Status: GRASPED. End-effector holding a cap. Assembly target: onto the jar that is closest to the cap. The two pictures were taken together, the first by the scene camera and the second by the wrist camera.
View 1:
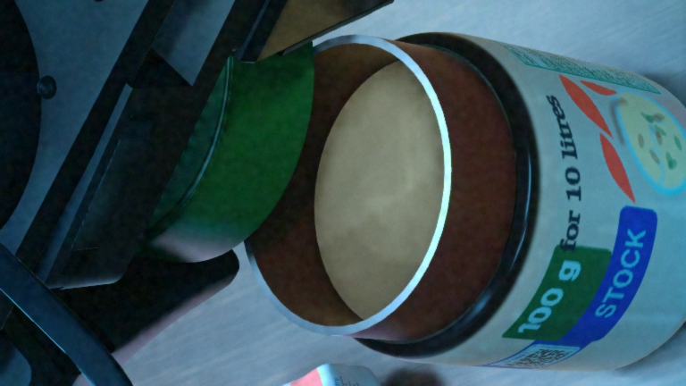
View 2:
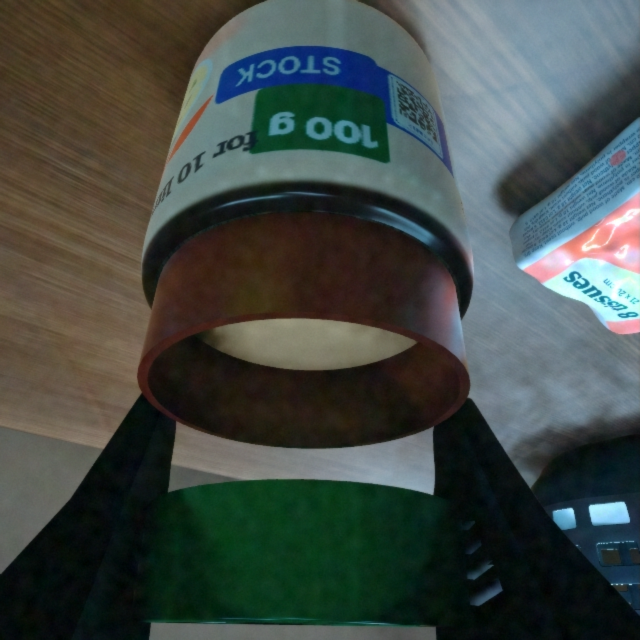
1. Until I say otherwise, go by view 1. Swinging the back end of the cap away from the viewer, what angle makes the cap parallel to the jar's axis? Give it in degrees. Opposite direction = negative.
0

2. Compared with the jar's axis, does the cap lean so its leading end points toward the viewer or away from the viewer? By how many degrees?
0°

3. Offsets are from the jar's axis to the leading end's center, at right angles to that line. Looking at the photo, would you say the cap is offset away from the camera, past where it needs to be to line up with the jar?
Yes
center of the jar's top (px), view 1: (340, 184)
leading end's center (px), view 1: (199, 94)
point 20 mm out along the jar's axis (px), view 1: (265, 173)
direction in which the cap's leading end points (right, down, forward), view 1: [0.72, 0.10, 0.69]
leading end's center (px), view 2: (304, 516)
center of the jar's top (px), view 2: (304, 399)
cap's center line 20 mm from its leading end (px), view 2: (302, 621)
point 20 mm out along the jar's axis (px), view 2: (300, 513)
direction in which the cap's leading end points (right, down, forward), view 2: [0.01, -0.85, 0.52]
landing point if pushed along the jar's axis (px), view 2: (306, 451)
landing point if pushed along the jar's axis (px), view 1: (253, 103)
